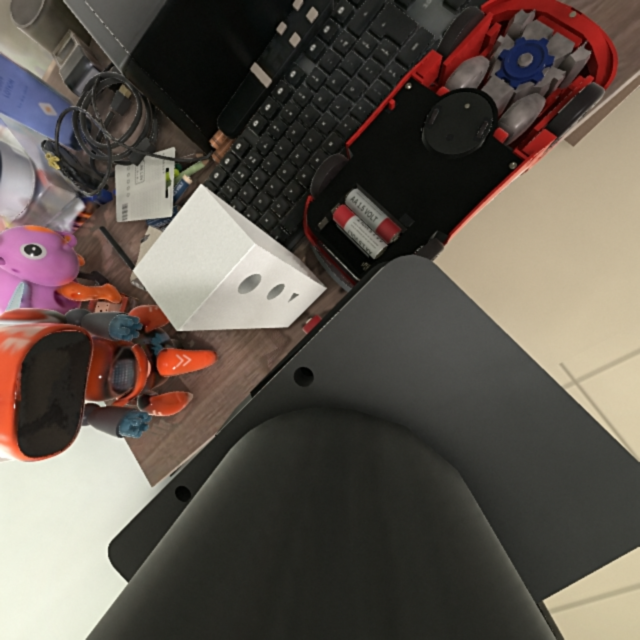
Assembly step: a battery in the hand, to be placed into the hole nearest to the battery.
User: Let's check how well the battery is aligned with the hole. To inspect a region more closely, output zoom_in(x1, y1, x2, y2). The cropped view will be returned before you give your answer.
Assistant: zoom_in(240, 240, 340, 340)
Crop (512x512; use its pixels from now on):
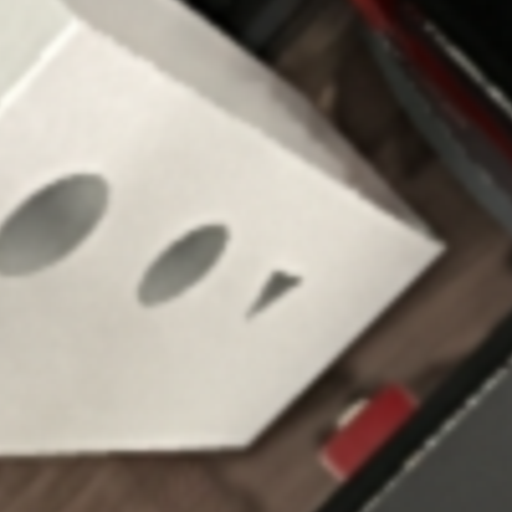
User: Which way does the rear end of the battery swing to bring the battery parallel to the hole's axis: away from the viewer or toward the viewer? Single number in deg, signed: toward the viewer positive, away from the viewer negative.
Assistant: 7
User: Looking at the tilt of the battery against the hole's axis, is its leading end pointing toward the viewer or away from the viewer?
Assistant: Toward
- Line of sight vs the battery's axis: 84°
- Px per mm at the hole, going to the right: 7.3
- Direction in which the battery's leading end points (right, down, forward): [-0.69, -0.72, 0.07]
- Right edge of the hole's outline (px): [227, 227]
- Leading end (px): [350, 411]
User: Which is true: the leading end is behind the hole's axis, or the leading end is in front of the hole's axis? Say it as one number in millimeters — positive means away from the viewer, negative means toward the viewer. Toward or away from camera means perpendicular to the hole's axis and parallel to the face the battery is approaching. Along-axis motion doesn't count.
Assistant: -4
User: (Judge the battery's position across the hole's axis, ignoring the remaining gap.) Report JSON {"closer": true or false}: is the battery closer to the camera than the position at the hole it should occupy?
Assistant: {"closer": true}
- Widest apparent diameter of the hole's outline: 114 px
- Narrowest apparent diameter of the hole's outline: 45 px
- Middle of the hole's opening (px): [183, 265]
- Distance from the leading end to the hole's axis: 5 mm
